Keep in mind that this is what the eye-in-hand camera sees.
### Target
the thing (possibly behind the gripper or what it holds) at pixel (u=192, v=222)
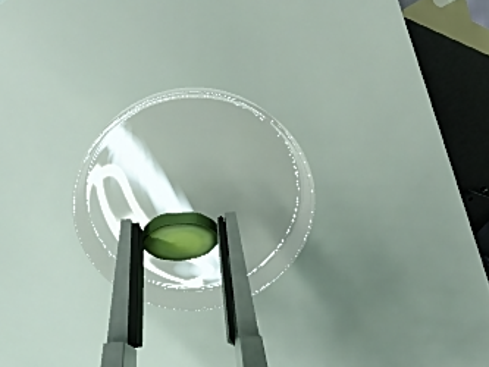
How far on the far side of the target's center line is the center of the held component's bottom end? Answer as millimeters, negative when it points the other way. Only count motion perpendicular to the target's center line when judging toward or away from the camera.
1
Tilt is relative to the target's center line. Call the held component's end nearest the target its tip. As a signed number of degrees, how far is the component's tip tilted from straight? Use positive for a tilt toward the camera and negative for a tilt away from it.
+28°
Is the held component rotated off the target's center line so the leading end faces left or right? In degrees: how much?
1 degree left
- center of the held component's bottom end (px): (180, 233)
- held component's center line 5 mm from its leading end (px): (180, 243)
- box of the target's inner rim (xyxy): [75, 98, 310, 308]
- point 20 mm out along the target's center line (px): (194, 247)
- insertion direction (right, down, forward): [0.00, -0.51, 0.86]
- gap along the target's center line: 8 mm
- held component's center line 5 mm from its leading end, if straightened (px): (180, 239)
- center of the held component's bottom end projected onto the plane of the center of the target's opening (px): (180, 224)
